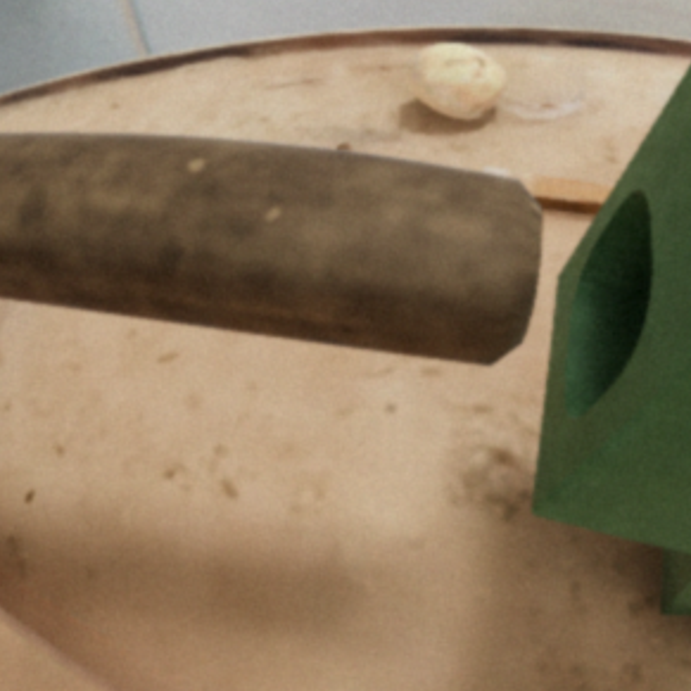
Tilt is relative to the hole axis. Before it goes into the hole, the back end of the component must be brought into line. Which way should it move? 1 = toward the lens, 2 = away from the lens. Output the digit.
1
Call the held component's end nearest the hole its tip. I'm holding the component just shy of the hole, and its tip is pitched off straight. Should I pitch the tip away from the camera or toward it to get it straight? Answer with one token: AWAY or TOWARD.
AWAY
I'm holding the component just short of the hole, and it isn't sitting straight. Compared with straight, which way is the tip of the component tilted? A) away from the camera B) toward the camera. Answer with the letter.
B
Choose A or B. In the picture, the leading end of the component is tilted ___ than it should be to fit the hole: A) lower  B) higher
B
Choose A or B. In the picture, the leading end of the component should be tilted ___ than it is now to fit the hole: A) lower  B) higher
A
